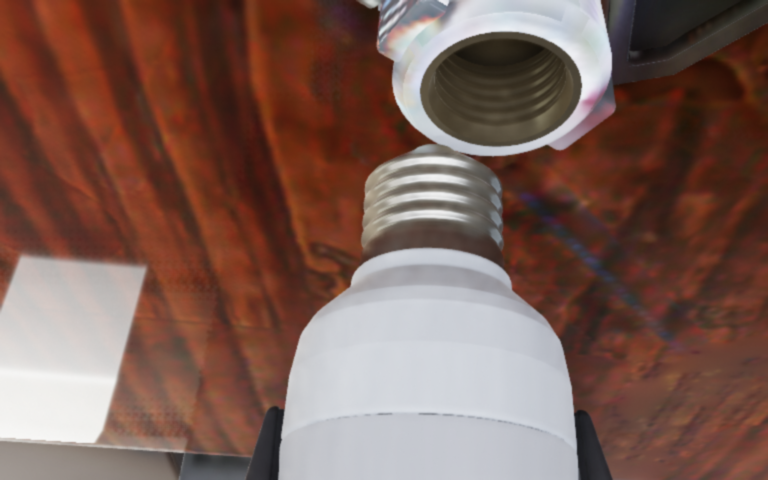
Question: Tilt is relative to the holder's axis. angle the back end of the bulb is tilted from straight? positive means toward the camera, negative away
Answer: -7°
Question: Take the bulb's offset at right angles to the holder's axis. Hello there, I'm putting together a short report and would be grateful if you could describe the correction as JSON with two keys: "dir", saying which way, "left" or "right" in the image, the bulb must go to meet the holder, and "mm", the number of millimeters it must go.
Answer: {"dir": "right", "mm": 13.1}
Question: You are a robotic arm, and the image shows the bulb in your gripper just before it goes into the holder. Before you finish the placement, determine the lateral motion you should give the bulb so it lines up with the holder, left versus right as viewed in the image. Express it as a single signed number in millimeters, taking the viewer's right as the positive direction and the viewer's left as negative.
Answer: +13.1 mm
